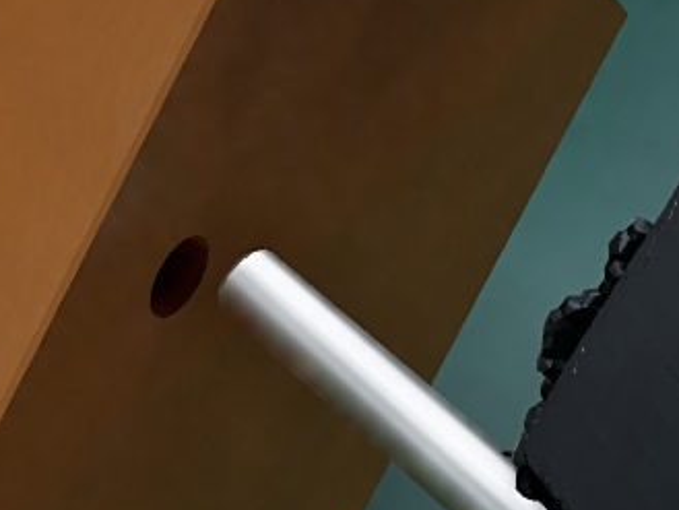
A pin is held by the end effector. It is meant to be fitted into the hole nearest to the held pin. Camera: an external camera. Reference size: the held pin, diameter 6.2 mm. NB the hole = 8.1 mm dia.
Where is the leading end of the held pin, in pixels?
[240, 275]
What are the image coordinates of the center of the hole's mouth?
[179, 277]
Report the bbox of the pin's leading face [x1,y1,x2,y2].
[213, 245, 267, 305]
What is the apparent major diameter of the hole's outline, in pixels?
93 px
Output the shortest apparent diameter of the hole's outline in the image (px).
42 px
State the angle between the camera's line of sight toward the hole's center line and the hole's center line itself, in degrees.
63°
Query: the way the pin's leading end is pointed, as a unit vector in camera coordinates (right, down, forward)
[-0.62, -0.57, 0.54]
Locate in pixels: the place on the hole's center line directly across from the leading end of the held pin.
[242, 313]
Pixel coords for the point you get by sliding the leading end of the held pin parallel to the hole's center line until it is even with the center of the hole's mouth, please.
[176, 239]
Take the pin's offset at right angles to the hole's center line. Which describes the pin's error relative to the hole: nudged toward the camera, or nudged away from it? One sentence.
It's nudged toward the camera.
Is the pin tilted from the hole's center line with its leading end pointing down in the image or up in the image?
Up
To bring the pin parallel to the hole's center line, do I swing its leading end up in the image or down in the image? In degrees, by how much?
Down, 11°
